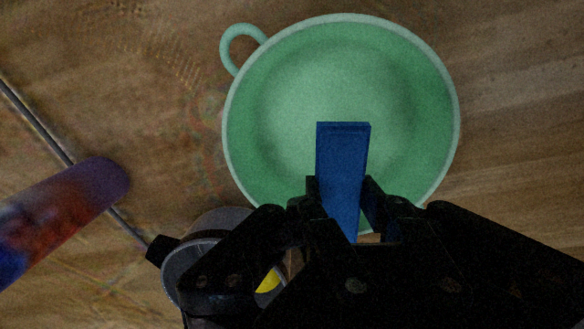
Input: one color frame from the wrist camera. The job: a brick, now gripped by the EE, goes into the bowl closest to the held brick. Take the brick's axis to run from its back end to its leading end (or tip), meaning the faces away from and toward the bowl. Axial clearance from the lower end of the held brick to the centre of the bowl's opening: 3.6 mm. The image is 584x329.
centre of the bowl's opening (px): [334, 148]
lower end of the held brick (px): [337, 187]
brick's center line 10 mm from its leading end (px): [338, 195]
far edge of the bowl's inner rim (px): [347, 234]
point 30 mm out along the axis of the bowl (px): [338, 169]
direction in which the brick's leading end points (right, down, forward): [0.09, -0.44, 0.89]
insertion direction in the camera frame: [0.09, -0.44, 0.89]
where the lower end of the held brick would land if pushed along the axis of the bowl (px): [336, 185]
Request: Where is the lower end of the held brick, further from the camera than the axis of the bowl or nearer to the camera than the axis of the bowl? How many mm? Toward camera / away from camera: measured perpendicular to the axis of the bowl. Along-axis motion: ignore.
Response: 28.0 mm further
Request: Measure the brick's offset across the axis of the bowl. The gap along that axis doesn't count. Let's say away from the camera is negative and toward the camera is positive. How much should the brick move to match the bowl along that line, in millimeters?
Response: +28.0 mm
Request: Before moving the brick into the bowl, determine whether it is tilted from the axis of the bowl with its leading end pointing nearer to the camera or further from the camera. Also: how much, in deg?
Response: 0°
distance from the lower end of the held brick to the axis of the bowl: 28.1 mm
